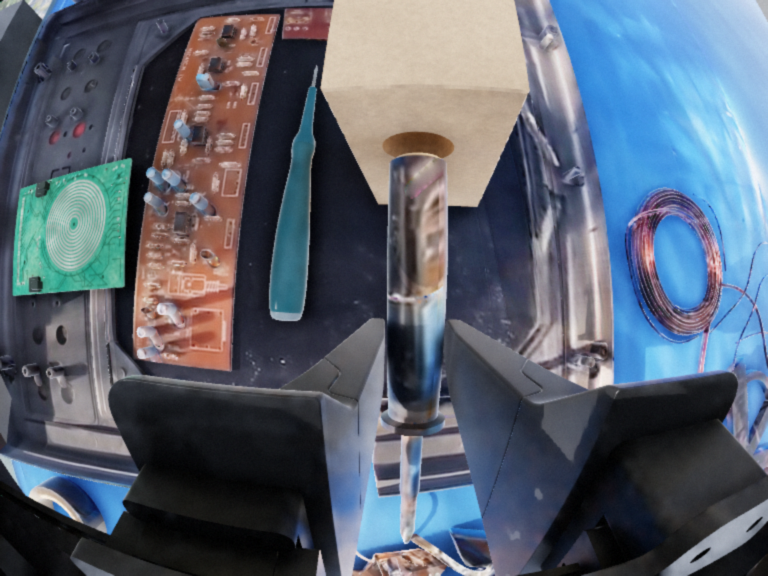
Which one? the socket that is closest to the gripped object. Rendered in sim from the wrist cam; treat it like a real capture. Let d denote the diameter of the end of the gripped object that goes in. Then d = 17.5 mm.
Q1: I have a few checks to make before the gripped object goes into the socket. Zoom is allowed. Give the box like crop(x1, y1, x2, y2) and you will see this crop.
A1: crop(320, 90, 610, 380)
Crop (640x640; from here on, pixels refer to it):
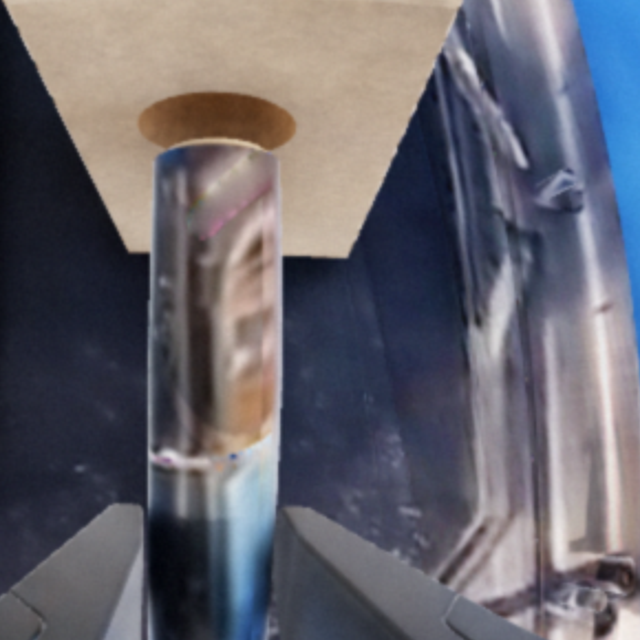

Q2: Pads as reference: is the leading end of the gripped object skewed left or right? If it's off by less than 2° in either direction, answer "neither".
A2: neither

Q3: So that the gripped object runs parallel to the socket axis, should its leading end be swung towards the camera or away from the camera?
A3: Away

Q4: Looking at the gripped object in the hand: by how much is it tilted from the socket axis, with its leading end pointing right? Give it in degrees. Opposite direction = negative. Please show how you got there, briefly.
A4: Leading end at (216, 153)
50 mm back along its center line: (211, 523)
If it were straight, that would be at (204, 527)
The difference has a component of 6.9 px right
At about 7.68 px/mm, that's 6.9 / 7.68 = 0.9 mm
Its tail end leans asin(0.9 / 50) = 1° that way, so its leading end points left
=> -1

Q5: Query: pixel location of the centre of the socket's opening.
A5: (216, 127)

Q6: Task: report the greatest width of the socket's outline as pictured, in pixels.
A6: 160

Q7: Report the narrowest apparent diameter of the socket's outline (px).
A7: 65

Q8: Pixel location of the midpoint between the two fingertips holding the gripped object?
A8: (195, 543)

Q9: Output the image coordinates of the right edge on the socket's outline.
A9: (296, 130)

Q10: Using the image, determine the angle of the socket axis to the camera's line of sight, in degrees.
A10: 65

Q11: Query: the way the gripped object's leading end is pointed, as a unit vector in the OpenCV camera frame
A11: [0.02, -1.00, -0.04]

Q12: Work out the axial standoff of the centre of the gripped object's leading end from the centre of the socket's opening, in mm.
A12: 3.6

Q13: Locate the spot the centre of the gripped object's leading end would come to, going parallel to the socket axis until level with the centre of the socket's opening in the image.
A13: (216, 129)
